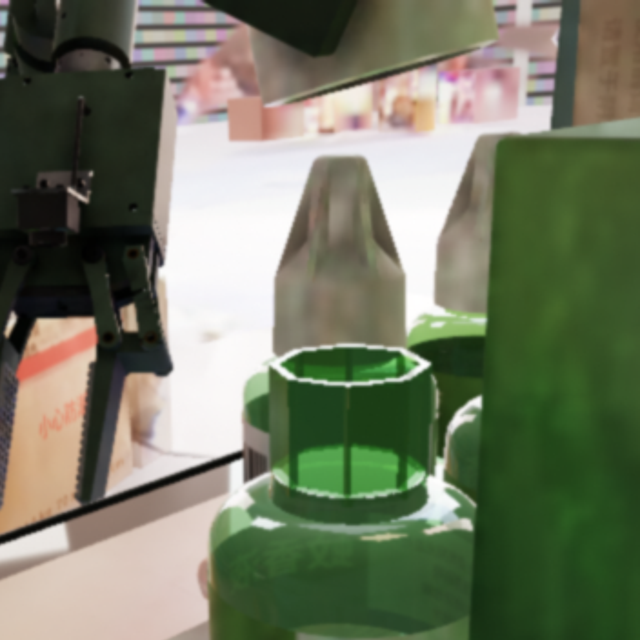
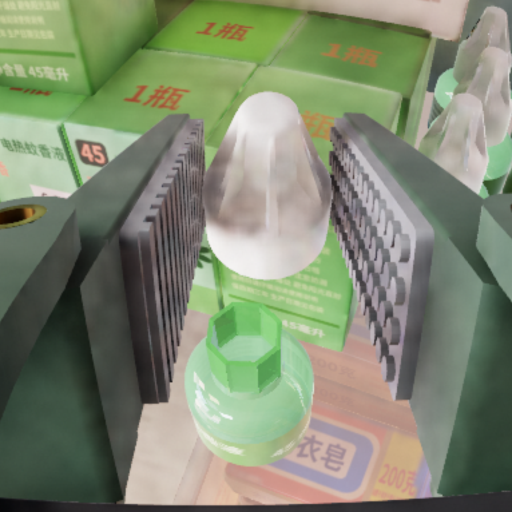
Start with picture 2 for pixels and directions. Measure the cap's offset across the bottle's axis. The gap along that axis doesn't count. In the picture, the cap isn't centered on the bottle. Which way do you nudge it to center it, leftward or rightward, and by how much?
Leftward, 7.2 mm

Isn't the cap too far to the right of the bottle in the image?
Yes

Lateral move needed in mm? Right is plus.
-7.2 mm

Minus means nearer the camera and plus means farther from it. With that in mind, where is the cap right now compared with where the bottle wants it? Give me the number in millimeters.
+5.2 mm

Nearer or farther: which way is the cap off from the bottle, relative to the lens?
Farther

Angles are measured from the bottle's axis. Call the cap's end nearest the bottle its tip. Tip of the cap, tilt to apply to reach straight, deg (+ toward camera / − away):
13°

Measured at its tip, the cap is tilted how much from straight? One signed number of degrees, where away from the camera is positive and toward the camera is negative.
+13°
